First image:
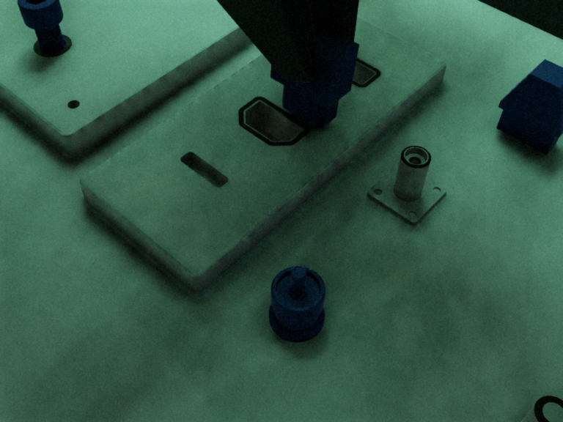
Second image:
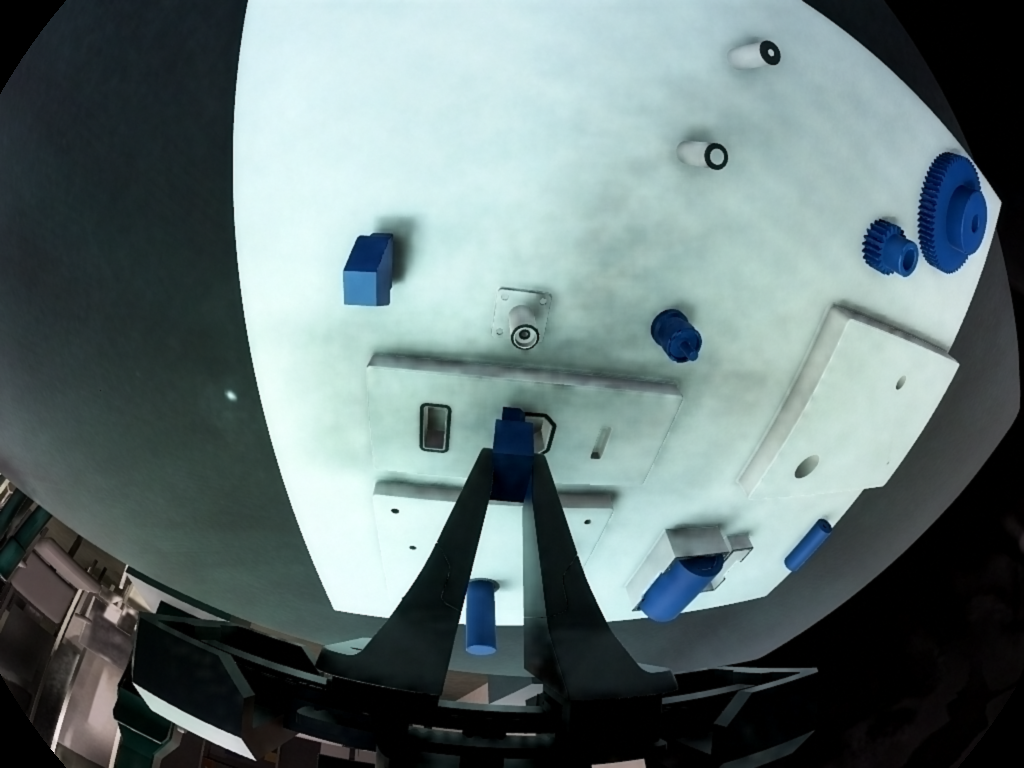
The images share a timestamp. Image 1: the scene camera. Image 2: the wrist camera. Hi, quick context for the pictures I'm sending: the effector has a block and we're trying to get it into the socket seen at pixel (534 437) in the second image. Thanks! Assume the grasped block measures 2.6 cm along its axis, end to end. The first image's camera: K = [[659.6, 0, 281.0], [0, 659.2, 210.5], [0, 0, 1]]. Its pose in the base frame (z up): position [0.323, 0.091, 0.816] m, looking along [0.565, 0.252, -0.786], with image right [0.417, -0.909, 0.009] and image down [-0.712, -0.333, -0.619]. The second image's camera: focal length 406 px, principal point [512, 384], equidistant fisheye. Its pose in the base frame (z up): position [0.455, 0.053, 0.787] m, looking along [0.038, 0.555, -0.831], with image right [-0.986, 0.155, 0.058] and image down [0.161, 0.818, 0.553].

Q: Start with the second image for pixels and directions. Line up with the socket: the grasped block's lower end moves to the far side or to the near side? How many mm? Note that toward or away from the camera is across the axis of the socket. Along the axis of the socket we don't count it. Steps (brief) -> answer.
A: The second image: leading end at [512, 426], socket at [534, 437]
The first image: leading end at [306, 110], socket at [270, 123]
Let g be the gap along the axis, d the offset away from the second image's camera, and s the offset to the right in the second image
s ≈ -7.8 mm
In the second image it looks -5.0 mm out along the axis: 0.66 g + 0.75 d + 0.03 s = -5.0
In the first image it looks 11.3 mm across the axis (right is positive): -0.88 d - 0.47 s = 11.3
Solving: g = 2.6 mm, d = -8.7 mm
Final answer: 8.7 mm to the far side
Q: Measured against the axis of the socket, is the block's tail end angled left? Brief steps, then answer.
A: Leading end at [512, 426]
20 mm back along its center line: [510, 465]
If it were straight, that would be at [515, 466]
The difference has a component of 5.0 px left
At about 3.14 px/mm, that's 5.0 / 3.14 = 1.6 mm
Its tail end leans asin(1.6 / 20) = 5° that way, so its leading end points right
Final answer: yes
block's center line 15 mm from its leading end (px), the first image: [312, 70]
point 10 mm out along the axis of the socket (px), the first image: [270, 98]
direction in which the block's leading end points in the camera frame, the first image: [-0.07, 0.66, 0.75]
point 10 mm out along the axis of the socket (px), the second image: [537, 455]
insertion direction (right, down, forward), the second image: [-0.06, -0.55, 0.83]
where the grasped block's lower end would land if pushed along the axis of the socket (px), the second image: [511, 422]
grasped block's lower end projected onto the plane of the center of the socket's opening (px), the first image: [306, 116]
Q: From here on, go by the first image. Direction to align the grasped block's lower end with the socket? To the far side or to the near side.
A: near side
